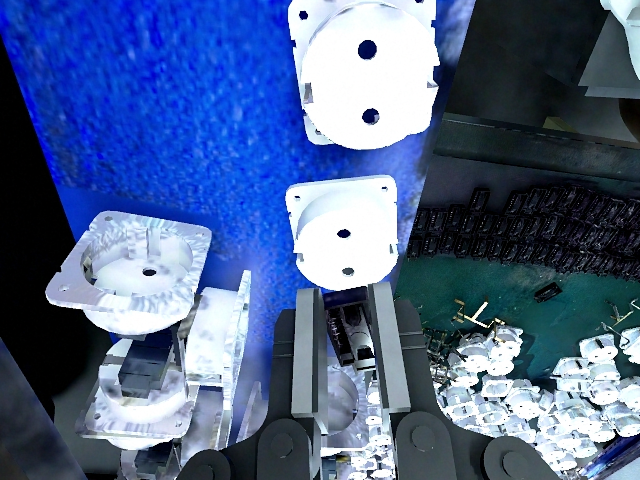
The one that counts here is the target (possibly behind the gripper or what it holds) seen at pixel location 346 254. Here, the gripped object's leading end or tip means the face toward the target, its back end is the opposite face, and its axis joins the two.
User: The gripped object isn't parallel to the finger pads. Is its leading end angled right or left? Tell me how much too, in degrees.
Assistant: 0 deg

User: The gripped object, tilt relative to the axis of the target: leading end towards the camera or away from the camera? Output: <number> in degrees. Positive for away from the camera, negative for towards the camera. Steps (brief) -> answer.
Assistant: Leading end at (355, 324)
10 mm back along its center line: (356, 345)
If it were straight, that would be at (357, 347)
The difference has a component of 1.6 px towards the camera
At about 1.86 px/mm, that's 1.6 / 1.86 = 0.9 mm
Its back end leans asin(0.9 / 10) = 5° that way, so its leading end points away from the camera
Answer: 5

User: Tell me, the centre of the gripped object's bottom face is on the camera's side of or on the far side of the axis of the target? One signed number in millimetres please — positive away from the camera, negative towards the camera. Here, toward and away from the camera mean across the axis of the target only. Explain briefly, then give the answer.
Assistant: Leading end at (355, 324), target at (346, 254)
Gap along the axis ≈ 25.9 mm
Pushed straight on, it lands at (351, 275)
Its miss has a component of 21.8 px away from the camera
Scale that way ≈ 1.87 px/mm
Offset = 21.8 / 1.87 = 11.7 mm
Answer: 11.7
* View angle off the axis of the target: 39 deg
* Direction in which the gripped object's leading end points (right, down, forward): [0.04, -0.54, 0.84]
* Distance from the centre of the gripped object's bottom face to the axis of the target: 11.7 mm
